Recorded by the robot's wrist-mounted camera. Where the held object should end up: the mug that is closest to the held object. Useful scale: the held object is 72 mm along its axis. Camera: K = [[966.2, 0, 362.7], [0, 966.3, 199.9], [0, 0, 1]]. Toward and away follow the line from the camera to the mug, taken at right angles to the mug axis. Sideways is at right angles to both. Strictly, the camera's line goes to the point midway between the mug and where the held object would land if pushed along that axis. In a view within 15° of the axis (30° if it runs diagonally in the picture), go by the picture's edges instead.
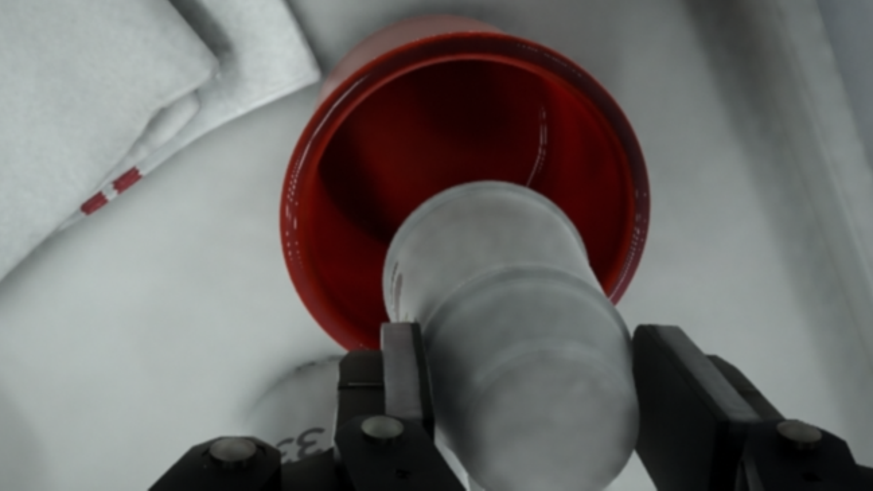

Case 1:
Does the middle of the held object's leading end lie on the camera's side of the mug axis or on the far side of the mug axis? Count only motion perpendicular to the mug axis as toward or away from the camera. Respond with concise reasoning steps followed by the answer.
Leading end at x=485, y=279, mug at x=464, y=220
Gap along the axis ≈ 25.8 mm
Pushed straight in, it lands at x=468, y=238
Its miss has a component of 18.0 px away from the camera
Scale that way ≈ 3.77 px/mm
Offset = 18.0 / 3.77 = 4.8 mm
Answer: Far side
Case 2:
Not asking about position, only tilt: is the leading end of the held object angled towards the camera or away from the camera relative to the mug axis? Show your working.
If it were straight, the held object would be seen about 25° from end-on
It's seen about 21° from end-on
Its rear end leans 25 - 21 = 4° towards the camera, so its leading end points away from the camera
Answer: Away
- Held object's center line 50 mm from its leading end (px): x=525, y=375
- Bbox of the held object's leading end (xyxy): [383, 180, 586, 374]
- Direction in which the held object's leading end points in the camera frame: [-0.02, -0.25, 0.97]
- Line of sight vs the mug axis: 21 deg
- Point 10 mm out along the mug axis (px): x=469, y=235
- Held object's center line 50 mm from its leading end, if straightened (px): x=530, y=394
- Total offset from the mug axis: 4.8 mm
